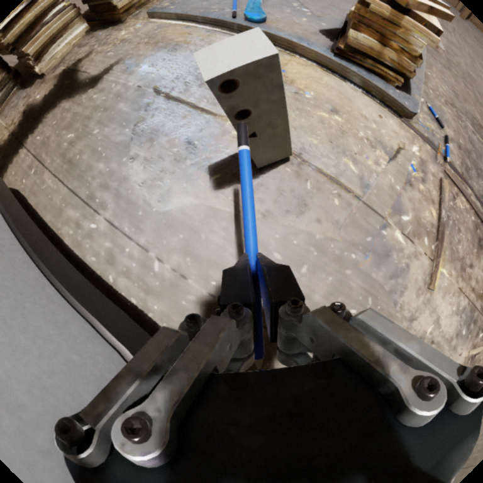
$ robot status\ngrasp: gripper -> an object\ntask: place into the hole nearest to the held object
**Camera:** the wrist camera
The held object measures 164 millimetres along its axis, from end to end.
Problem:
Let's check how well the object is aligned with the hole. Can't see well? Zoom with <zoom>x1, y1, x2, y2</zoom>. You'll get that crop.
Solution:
<zoom>180, 90, 280, 190</zoom>
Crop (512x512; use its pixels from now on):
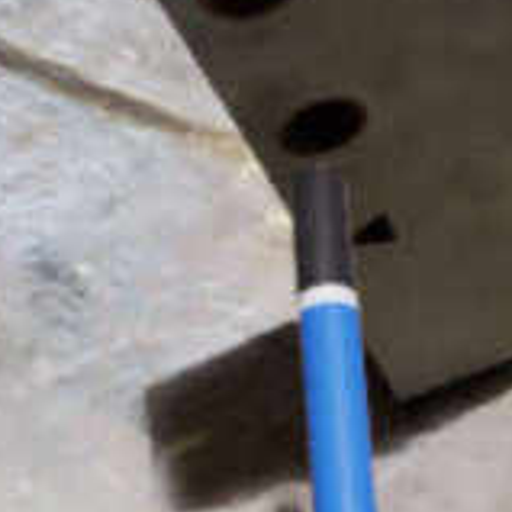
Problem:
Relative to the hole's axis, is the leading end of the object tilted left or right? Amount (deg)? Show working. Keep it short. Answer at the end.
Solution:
Leading end at (316, 173)
30 mm back along its center line: (333, 368)
If it were straight, that would be at (393, 357)
The difference has a component of 59.5 px left
At about 8.06 px/mm, that's 59.5 / 8.06 = 7.4 mm
Its rear end leans asin(7.4 / 30) = 14° that way, so its leading end points right
Final answer: Right, 14°
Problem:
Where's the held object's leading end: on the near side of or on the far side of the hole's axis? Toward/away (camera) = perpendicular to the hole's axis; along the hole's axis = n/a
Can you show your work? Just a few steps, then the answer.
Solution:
Leading end at (316, 173), hole at (323, 127)
Gap along the axis ≈ 5.6 mm
Pushed straight in, it lands at (303, 142)
Its miss has a component of 6.6 px to the far side
Scale that way ≈ 4.14 px/mm
Offset = 6.6 / 4.14 = 1.6 mm
Final answer: Far side
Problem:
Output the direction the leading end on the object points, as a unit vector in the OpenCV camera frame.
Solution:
[-0.07, -0.99, 0.09]
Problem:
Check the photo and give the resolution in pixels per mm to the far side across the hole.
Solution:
4.2
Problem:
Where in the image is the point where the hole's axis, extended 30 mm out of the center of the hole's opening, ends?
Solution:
(401, 305)
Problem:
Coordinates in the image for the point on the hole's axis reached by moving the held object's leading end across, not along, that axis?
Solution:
(337, 158)
